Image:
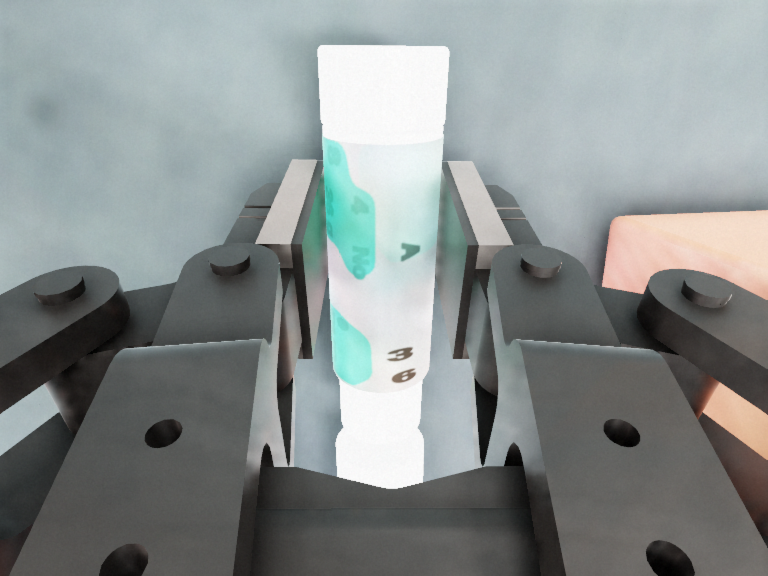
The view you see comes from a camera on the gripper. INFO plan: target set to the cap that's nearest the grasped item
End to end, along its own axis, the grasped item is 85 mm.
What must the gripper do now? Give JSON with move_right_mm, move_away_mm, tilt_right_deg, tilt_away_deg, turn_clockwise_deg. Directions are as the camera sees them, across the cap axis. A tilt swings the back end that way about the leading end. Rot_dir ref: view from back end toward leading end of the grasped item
{"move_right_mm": -0.3, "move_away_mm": 2.2, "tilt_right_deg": -1, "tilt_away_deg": 7, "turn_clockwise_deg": 0}

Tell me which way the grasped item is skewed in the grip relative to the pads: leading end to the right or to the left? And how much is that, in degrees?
0°

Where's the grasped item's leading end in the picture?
(380, 415)

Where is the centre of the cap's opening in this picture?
(379, 440)

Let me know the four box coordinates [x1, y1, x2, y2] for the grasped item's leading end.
[341, 390, 419, 445]

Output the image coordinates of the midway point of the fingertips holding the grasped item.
(381, 218)

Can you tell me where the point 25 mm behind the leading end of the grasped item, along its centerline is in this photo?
(381, 333)

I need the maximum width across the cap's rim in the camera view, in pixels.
76 px

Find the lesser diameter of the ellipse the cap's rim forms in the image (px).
49 px

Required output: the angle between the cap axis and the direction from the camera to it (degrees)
53°

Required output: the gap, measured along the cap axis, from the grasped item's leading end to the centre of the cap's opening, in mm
9.2 mm
